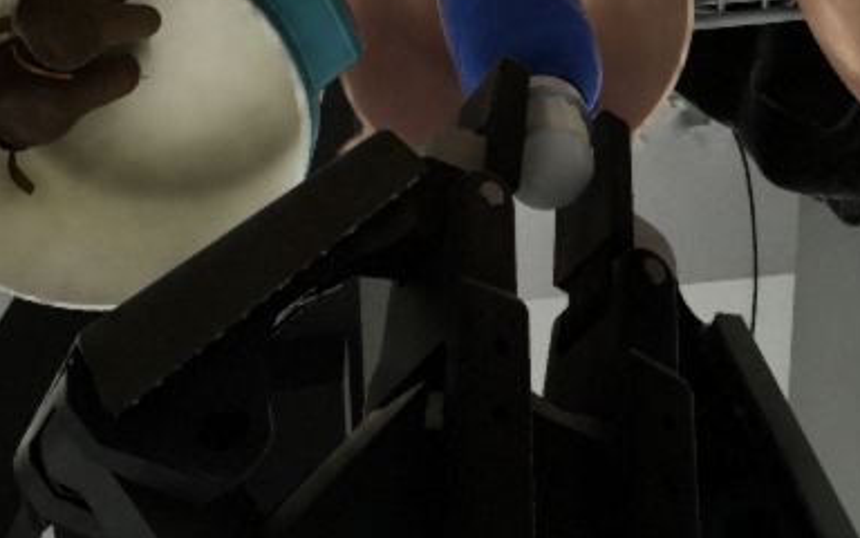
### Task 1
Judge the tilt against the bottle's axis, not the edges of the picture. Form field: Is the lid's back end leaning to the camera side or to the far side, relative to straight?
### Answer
The back end leans 6° to the camera side.

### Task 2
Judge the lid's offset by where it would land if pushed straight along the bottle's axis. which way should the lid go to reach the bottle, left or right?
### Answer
right

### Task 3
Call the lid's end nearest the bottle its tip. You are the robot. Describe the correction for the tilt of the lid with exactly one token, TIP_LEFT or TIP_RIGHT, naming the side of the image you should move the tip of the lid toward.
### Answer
TIP_LEFT
